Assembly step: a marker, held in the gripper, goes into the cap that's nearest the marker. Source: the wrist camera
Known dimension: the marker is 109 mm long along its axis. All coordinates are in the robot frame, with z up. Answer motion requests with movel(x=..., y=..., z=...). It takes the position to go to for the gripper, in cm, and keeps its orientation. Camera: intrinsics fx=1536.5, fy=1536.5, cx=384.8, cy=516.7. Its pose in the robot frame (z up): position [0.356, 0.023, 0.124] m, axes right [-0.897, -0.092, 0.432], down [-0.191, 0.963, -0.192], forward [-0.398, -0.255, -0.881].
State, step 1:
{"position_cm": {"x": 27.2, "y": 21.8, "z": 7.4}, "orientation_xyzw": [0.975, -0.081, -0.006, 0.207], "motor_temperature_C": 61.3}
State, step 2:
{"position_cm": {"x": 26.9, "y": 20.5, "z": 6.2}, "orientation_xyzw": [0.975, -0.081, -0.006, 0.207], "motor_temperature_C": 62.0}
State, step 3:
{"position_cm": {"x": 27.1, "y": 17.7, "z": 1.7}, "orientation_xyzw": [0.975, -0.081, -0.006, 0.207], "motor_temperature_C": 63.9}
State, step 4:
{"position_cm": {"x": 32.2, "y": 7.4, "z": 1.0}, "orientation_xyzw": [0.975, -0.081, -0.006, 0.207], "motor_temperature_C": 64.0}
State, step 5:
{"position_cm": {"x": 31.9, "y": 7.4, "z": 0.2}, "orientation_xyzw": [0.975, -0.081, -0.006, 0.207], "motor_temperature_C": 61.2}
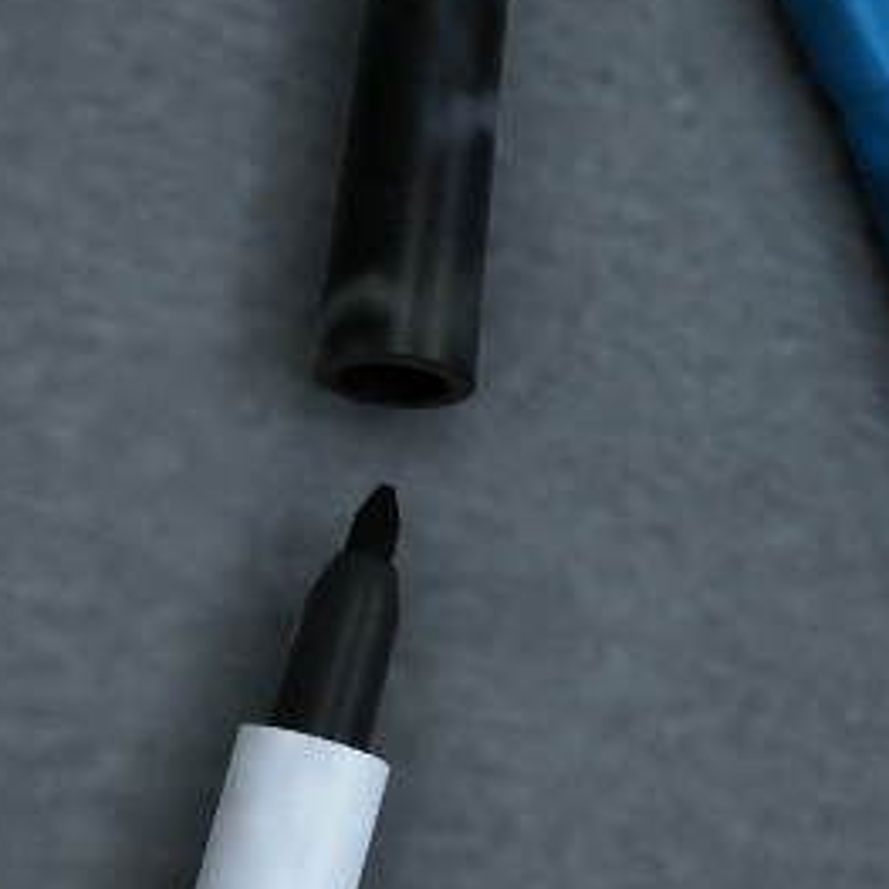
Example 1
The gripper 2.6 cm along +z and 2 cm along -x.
movel(x=29.9, y=7.4, z=2.8)
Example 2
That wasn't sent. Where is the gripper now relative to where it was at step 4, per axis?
{"x": -0.3, "y": 0.0, "z": -0.8}
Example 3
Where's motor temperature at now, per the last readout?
61.2 C
